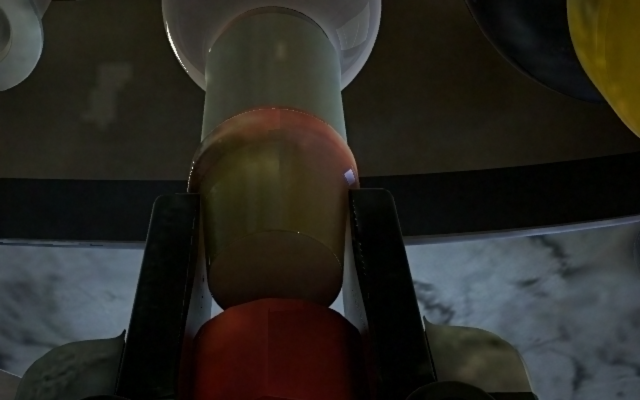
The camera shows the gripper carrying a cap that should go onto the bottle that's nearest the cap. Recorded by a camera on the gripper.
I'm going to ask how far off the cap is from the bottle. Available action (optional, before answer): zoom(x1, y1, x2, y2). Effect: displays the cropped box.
zoom(160, 110, 450, 400)
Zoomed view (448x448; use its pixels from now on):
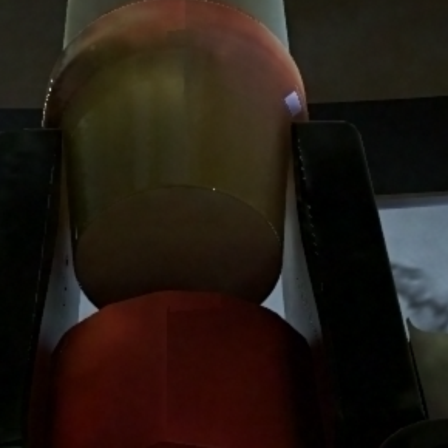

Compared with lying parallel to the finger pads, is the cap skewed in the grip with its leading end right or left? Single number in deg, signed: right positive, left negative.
0

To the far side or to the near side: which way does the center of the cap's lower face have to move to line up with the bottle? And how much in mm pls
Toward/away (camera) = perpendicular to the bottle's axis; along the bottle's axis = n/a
Near side, 7.5 mm

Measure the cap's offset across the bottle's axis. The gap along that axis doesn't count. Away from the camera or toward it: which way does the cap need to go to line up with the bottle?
toward

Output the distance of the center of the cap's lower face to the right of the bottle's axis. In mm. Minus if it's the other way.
0.2

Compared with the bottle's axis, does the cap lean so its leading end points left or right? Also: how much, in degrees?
0°
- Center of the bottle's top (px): [178, 264]
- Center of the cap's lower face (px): [182, 386]
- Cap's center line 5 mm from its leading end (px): [183, 434]
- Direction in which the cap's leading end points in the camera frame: [-0.06, -0.62, 0.78]
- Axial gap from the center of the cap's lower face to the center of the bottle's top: 7.2 mm
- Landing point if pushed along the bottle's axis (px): [181, 324]
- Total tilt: 0°
